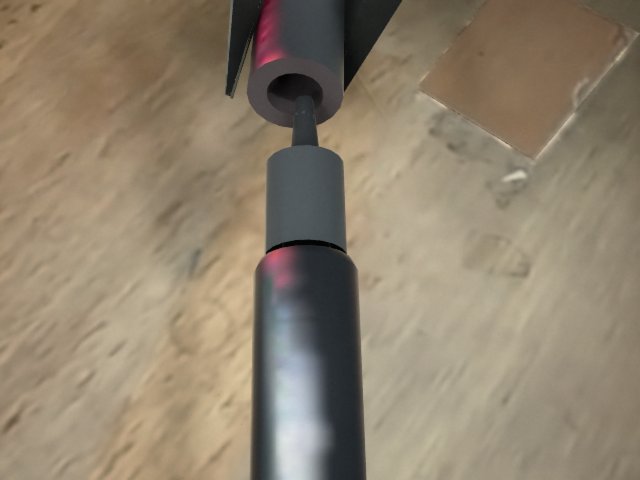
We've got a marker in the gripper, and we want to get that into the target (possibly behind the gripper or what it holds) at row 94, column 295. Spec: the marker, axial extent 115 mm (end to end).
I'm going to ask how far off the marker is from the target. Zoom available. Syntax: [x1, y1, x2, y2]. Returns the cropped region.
[170, 50, 410, 290]
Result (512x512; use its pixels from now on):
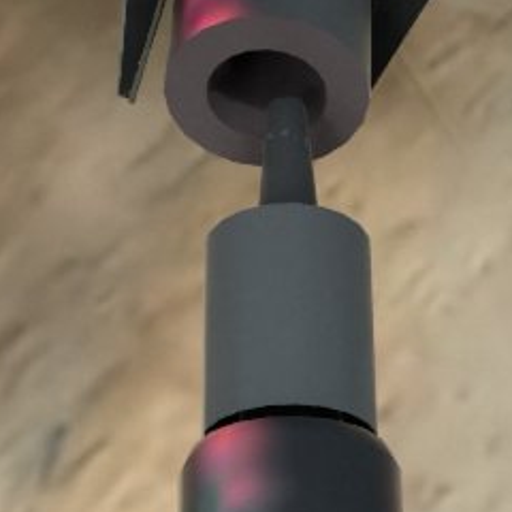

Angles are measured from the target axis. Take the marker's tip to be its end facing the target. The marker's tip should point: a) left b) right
b

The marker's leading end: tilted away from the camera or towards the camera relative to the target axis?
Towards

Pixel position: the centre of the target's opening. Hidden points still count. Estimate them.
[266, 95]

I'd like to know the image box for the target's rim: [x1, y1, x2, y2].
[206, 49, 327, 138]

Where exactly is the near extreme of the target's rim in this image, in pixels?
[269, 49]

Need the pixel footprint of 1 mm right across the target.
13.4

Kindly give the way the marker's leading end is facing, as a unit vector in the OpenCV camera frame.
[-0.02, -0.90, 0.44]

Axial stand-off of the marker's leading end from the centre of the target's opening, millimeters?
1 mm

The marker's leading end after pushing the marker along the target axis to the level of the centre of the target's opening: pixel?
[287, 93]

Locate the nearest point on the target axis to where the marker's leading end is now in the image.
[265, 107]
